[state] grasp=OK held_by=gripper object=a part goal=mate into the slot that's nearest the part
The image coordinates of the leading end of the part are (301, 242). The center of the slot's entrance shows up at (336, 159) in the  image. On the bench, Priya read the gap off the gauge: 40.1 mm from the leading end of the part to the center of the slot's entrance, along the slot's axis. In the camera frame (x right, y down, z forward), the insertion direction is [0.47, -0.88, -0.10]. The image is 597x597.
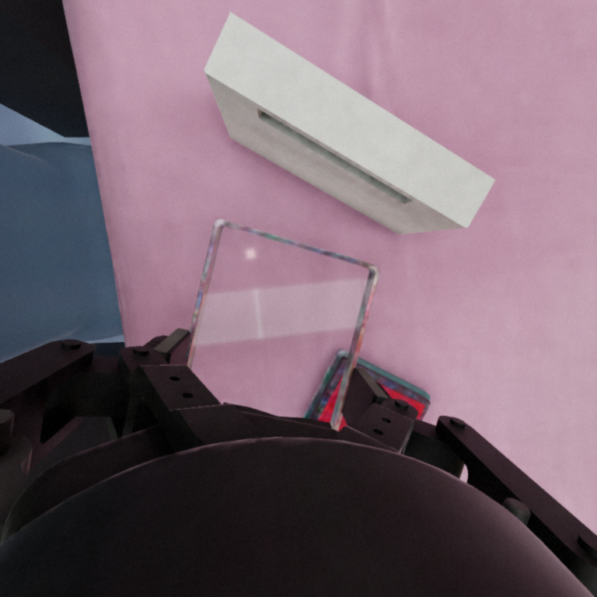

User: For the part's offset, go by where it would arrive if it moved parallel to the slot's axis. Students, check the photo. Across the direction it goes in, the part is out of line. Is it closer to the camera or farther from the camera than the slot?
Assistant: Closer

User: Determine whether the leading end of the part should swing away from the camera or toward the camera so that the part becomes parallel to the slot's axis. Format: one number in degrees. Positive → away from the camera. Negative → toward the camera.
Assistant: -1

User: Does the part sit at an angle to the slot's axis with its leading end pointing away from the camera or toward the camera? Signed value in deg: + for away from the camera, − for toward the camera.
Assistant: 1
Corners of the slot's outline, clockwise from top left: (257, 108), (413, 201), (404, 204), (258, 118)
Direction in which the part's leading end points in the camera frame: [0.28, -0.96, -0.10]
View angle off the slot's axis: 73°
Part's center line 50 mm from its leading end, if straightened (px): (251, 338)
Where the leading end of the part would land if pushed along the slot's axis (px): (343, 161)
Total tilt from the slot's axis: 12°
